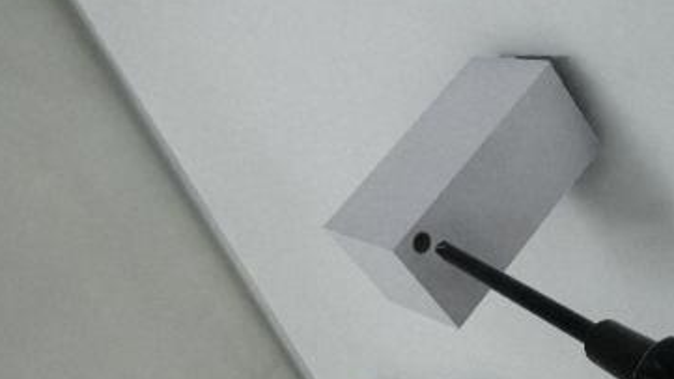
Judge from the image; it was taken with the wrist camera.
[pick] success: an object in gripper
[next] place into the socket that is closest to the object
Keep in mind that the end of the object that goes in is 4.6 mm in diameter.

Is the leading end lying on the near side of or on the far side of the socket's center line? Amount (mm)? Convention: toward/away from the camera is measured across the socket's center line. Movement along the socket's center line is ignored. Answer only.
3.2 mm to the near side

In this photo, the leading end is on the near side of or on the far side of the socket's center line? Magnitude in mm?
3.2 mm to the near side

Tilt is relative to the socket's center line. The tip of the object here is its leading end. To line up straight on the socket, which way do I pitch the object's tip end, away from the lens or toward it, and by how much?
Toward the lens, 9°

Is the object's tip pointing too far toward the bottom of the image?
No

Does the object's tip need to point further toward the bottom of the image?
Yes

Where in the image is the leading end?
(437, 245)

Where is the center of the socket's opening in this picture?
(422, 242)

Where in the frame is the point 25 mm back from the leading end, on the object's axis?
(485, 274)

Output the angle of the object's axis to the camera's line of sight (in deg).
30

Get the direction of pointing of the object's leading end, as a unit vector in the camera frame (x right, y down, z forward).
[-0.46, -0.24, 0.86]

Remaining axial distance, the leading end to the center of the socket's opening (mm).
10.3 mm

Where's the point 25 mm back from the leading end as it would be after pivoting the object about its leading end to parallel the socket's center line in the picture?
(503, 266)

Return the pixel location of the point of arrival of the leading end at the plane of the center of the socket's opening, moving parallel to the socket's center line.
(413, 238)

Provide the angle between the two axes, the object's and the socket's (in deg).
11
